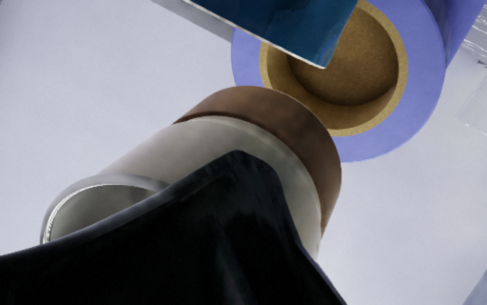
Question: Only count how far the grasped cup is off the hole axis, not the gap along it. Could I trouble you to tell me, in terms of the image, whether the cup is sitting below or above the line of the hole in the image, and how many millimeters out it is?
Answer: Below, 9 mm

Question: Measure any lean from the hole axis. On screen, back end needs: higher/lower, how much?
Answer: Lower, 2°

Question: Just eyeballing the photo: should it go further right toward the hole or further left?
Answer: It should go further right.

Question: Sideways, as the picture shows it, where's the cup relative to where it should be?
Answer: Too far left
